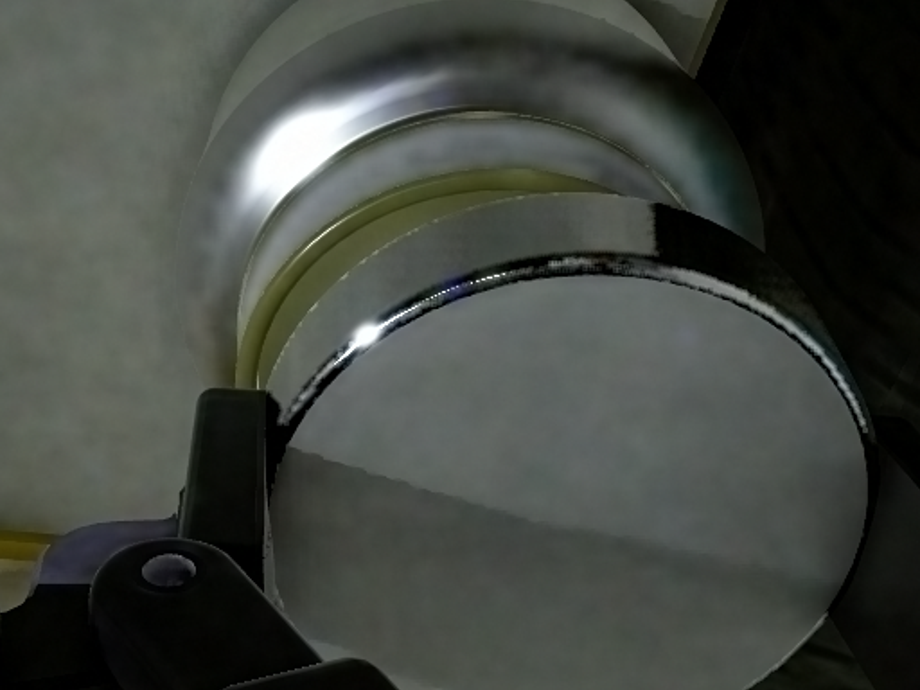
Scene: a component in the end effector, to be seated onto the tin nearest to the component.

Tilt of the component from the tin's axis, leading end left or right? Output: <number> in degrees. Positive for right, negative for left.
0
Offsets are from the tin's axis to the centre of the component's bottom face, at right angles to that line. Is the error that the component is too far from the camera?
No
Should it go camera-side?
No.
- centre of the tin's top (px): [487, 400]
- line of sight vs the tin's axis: 35°
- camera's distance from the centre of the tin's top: 18.7 cm
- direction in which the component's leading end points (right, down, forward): [-0.02, -0.53, 0.85]
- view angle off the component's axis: 37°
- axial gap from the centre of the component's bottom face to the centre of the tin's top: 18.1 mm
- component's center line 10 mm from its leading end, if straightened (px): [560, 511]
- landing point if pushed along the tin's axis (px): [529, 362]
